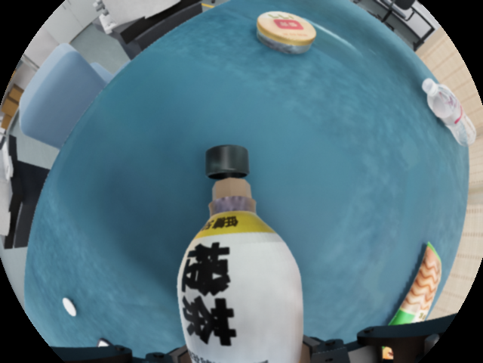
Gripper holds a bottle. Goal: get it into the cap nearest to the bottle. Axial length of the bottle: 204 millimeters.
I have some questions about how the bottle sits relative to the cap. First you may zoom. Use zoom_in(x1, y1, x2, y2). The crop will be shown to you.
zoom_in(140, 130, 340, 330)
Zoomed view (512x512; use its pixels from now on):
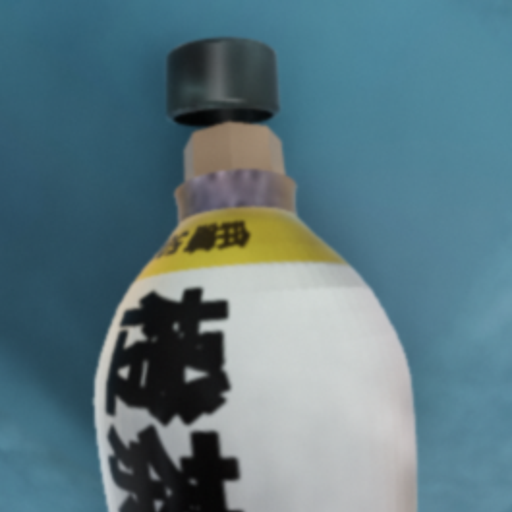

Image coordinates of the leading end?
(232, 145)

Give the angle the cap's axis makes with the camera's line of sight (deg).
80 degrees

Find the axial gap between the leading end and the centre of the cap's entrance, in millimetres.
7 mm

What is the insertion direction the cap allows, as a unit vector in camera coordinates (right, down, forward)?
[-0.06, -0.99, 0.14]

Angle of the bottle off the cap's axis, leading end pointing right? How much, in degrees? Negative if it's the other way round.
-1

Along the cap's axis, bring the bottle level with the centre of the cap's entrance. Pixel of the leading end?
(231, 116)

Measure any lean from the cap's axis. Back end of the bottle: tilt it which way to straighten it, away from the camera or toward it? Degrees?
Away from the camera, 20°

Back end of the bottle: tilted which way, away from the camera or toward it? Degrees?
Toward the camera, 20°

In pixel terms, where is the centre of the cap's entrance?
(223, 118)

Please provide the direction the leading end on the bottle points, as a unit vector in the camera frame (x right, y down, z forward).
[-0.09, -0.88, 0.46]

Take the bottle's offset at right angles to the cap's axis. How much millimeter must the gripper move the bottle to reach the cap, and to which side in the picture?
2 mm to the left

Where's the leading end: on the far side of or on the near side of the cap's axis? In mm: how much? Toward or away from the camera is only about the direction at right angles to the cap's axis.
Hard to tell from this view: probably between 6 mm to the near side and 6 mm to the far side. A closer look or another angle would help.

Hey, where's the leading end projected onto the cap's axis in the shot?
(224, 146)
